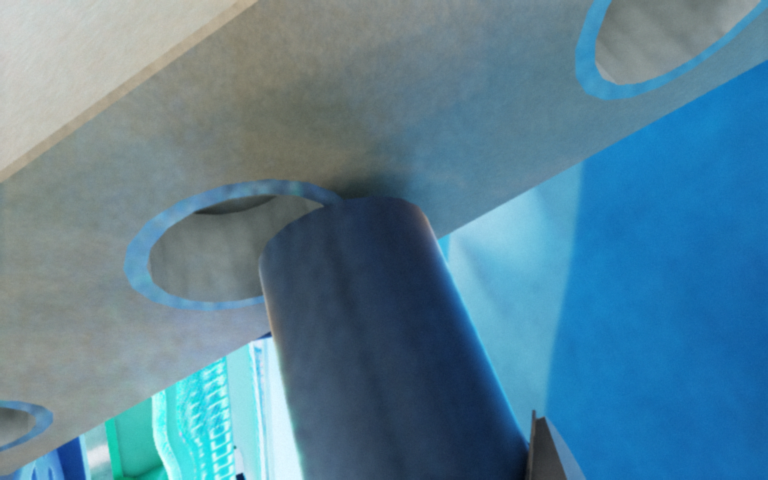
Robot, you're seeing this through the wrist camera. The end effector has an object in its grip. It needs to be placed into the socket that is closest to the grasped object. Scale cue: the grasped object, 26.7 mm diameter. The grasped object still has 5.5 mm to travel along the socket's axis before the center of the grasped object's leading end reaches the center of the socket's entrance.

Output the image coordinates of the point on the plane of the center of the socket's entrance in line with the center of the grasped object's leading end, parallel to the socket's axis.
(335,223)

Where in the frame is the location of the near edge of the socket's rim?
(223,200)

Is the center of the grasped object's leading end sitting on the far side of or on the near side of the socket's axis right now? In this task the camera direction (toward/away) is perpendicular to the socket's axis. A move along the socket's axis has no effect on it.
Near side

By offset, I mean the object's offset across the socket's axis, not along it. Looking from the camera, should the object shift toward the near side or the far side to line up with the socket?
Far side

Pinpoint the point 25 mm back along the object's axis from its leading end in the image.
(398,413)

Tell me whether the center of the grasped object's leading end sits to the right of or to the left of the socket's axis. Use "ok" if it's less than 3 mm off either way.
Right

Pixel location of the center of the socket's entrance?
(250,255)

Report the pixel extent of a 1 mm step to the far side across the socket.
3.4

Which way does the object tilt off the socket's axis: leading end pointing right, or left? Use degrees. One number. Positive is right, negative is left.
2.6

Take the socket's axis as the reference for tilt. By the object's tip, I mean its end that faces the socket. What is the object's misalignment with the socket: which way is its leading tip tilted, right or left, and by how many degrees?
Right, 2.6 degrees

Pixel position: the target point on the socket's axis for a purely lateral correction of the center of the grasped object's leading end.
(258,284)

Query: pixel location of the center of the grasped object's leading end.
(346,251)

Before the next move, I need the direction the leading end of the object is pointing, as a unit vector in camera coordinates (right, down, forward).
[-0.31, -0.82, 0.48]
